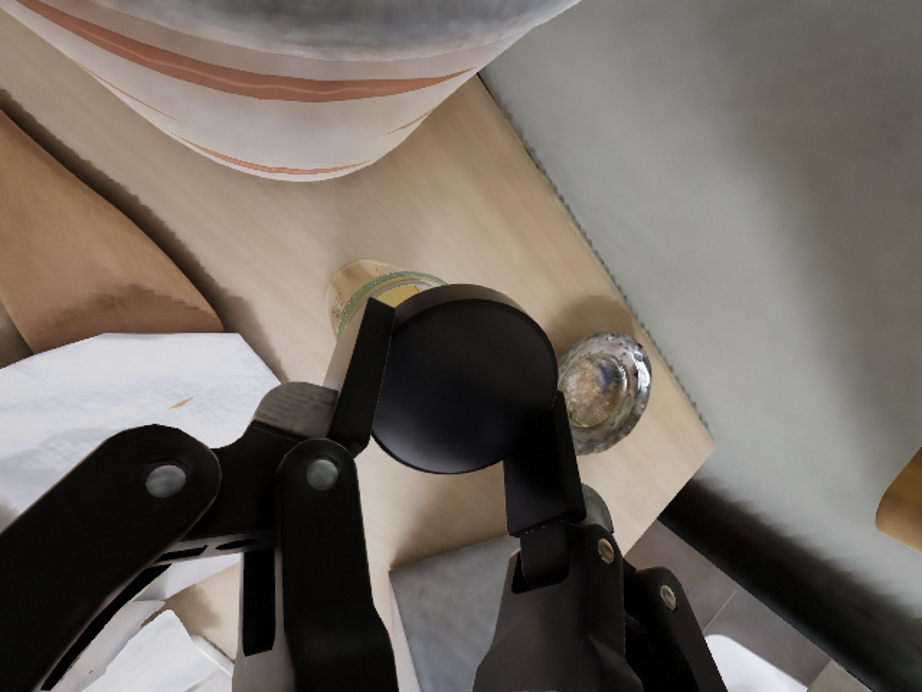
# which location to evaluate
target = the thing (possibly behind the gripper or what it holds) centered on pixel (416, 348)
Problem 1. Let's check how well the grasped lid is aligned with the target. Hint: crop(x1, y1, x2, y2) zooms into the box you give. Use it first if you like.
crop(250, 190, 620, 560)
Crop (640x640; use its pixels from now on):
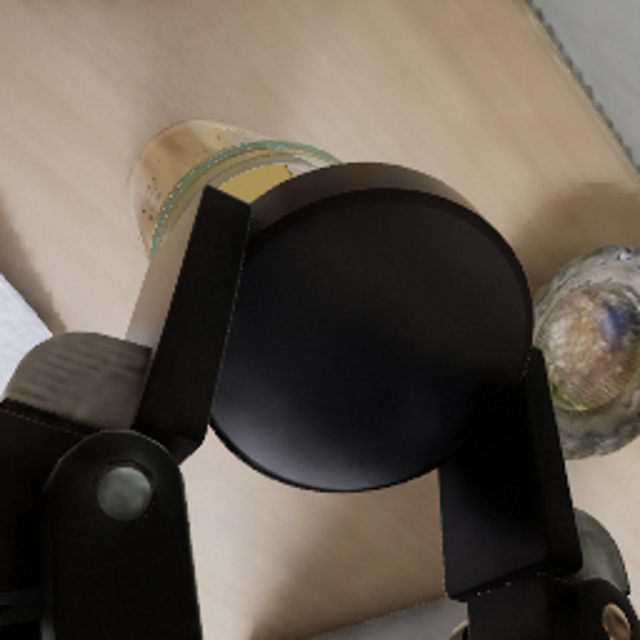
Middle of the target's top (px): (287, 274)
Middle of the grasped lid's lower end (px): (355, 317)
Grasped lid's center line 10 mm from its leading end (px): (369, 349)
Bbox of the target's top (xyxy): [163, 153, 397, 384]
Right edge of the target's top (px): (398, 262)
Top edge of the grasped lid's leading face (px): (359, 161)
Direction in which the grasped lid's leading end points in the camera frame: [-0.22, -0.41, 0.89]
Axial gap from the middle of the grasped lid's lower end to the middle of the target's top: 25.4 mm
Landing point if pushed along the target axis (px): (308, 275)
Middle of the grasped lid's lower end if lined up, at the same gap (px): (330, 316)

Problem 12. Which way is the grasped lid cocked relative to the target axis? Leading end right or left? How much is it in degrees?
Right, 9°

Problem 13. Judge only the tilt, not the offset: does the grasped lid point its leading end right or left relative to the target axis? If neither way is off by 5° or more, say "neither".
Right

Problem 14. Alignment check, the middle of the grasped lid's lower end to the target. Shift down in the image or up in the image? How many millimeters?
Up, 0.7 mm

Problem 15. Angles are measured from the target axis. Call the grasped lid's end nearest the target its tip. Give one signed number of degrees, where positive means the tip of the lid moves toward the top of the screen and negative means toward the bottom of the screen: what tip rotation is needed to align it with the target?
-9

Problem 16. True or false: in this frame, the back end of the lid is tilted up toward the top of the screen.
False
